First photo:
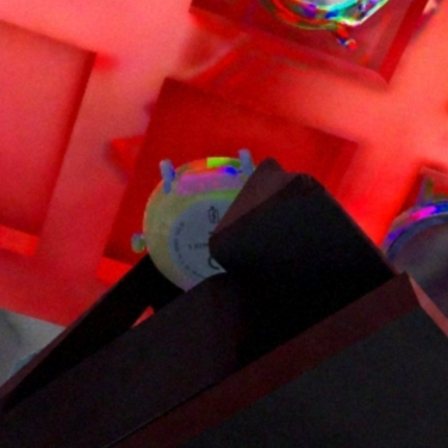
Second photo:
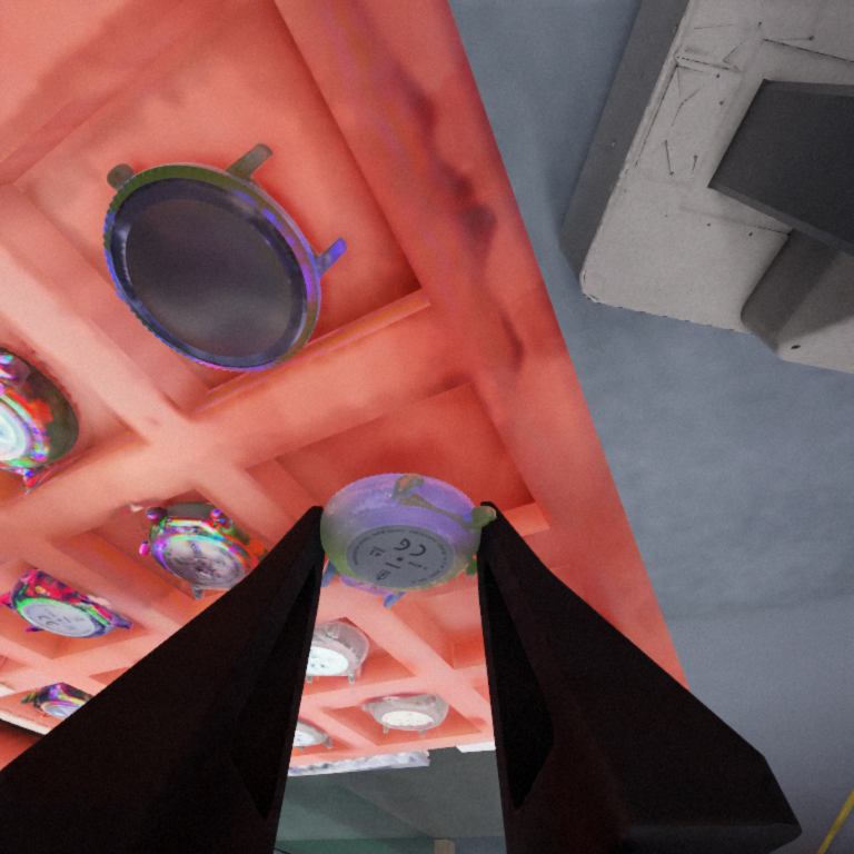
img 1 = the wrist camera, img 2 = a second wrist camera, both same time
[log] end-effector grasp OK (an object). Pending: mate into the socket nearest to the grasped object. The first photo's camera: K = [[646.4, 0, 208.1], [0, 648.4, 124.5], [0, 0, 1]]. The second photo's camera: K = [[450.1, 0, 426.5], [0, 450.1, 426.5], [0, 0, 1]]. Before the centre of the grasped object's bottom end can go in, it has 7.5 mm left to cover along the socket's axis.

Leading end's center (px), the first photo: [220, 223]
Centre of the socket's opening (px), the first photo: [222, 212]
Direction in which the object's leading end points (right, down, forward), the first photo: [0.04, -0.37, 0.93]
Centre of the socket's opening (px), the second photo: [402, 500]
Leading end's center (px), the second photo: [401, 523]
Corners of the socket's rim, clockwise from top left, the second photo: [242, 468], [470, 378], [551, 529], [358, 580]
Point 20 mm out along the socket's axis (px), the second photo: [395, 560]
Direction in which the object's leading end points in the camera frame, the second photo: [-0.01, -0.64, 0.77]
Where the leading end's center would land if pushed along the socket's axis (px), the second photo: [404, 502]
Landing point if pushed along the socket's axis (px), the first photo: [219, 210]

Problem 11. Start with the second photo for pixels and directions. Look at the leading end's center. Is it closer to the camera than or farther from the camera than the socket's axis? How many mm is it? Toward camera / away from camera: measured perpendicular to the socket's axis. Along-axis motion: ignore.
Farther, 1 mm

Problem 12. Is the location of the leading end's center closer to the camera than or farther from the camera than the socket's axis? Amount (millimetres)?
Farther, 1 mm

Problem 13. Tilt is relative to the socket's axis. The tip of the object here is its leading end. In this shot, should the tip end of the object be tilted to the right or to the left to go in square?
It should be tilted to the right.

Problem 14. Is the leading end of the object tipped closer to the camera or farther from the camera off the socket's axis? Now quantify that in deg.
Closer, 1°

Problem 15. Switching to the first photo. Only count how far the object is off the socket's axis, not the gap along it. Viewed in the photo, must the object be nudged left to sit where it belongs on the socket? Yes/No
No

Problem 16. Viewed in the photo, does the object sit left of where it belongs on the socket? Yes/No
Yes

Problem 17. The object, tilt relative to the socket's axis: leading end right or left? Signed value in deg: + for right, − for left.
3

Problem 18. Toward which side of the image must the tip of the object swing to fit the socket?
Left

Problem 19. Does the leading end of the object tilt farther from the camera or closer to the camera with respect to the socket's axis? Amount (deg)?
Closer, 1°
